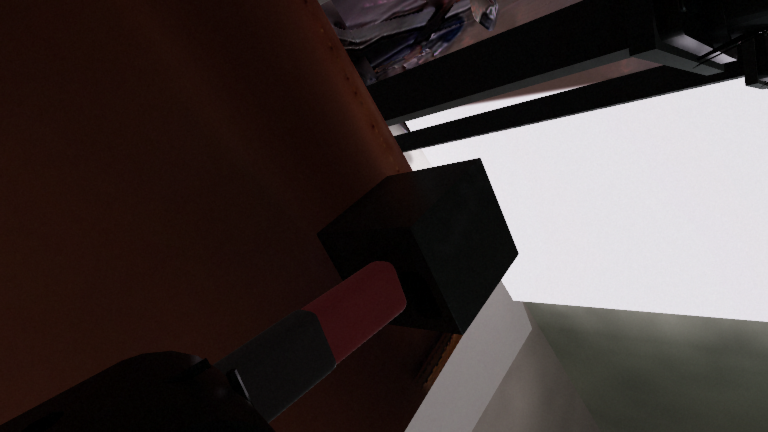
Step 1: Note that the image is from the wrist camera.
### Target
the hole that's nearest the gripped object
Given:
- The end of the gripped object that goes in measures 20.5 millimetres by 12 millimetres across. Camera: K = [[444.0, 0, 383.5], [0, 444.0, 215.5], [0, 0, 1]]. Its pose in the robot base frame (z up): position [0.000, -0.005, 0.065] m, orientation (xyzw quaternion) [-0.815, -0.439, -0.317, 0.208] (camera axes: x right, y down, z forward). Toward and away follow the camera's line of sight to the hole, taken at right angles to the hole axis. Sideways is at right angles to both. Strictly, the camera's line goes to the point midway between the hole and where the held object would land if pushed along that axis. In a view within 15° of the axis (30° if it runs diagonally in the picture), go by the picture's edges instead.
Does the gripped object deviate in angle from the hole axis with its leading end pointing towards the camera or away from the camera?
away

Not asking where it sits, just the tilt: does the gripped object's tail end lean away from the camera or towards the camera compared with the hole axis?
towards

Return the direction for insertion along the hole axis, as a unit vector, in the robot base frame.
[0.00, 1.00, 0.00]

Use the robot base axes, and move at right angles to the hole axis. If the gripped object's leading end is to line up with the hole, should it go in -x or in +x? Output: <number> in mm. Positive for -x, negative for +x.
-8.5

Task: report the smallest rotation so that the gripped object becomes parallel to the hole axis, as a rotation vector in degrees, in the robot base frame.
[-3, 0, 8]

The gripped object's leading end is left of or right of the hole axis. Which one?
left

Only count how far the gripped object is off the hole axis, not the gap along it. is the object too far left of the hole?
yes

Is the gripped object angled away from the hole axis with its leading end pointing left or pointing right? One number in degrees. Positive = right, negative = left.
8

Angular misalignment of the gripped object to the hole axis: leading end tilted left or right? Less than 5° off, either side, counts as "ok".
right

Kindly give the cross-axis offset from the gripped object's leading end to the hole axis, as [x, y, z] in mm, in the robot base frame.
[8.5, 0.0, 6.4]

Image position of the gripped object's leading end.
(393, 281)

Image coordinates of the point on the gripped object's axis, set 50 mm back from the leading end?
(282, 366)

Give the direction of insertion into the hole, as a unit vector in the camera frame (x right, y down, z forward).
[0.58, -0.53, 0.62]

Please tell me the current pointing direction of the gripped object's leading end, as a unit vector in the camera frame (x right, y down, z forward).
[0.67, -0.41, 0.62]

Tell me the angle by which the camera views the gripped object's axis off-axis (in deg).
55°

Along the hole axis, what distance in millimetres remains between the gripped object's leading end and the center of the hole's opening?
2.9 mm
